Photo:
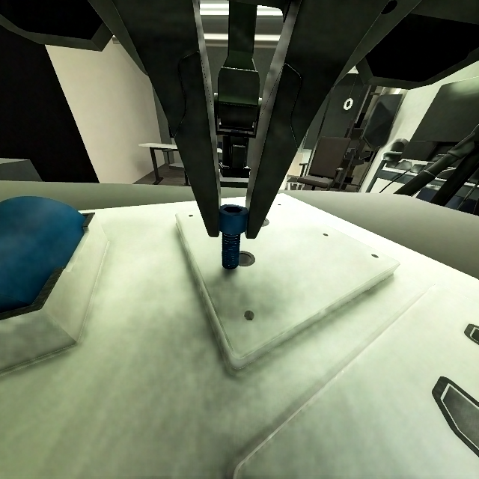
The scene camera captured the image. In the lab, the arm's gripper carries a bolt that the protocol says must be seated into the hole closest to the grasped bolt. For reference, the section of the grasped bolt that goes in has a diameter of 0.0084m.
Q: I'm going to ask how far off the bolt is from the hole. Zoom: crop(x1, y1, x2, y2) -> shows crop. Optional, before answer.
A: crop(190, 210, 290, 310)
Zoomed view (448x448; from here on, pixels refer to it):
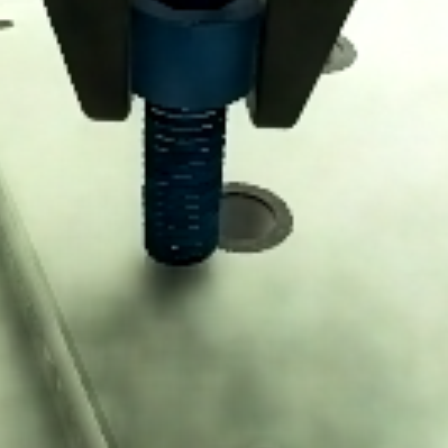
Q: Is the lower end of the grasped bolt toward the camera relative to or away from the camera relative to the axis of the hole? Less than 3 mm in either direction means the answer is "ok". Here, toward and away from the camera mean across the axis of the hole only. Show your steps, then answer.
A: Lower end at x=180, y=243, hole at x=239, y=215
Gap along the axis ≈ 0.7 mm
Pushed straight in, it lands at x=180, y=248
Its miss has a component of 38.5 px toward the camera
Scale that way ≈ 5.76 px/mm
Offset = 38.5 / 5.76 = 6.7 mm
So: Toward
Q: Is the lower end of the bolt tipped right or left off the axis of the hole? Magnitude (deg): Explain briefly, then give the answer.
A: Lower end at x=180, y=243
20 mm back along its center line: x=190, y=84
If it were straight, that would be at x=190, y=86
The difference has a component of 0.3 px left
At about 10.51 px/mm, that's 0.3 / 10.51 = 0.0 mm
Its tail end leans asin(0.0 / 20) = 0° that way
So: 0°
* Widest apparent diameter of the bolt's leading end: 75 px
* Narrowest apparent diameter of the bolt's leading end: 50 px
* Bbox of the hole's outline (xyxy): [202, 192, 275, 240]
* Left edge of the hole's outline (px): x=202, y=211
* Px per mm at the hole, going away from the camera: 5.4
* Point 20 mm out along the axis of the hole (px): x=256, y=66
